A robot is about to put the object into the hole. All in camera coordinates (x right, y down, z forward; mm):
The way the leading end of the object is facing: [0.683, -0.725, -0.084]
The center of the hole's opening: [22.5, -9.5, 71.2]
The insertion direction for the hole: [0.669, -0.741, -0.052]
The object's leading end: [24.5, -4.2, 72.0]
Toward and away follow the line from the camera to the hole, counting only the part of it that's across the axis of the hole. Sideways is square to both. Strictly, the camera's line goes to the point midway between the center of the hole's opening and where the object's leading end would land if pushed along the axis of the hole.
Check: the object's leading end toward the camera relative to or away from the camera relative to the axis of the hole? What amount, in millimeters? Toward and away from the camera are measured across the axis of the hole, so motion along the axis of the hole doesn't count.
away, 2 mm
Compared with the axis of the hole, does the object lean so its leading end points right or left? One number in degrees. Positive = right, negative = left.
2
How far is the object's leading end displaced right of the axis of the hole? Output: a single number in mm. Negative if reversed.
5
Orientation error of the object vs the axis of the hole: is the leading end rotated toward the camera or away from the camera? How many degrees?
toward, 2°
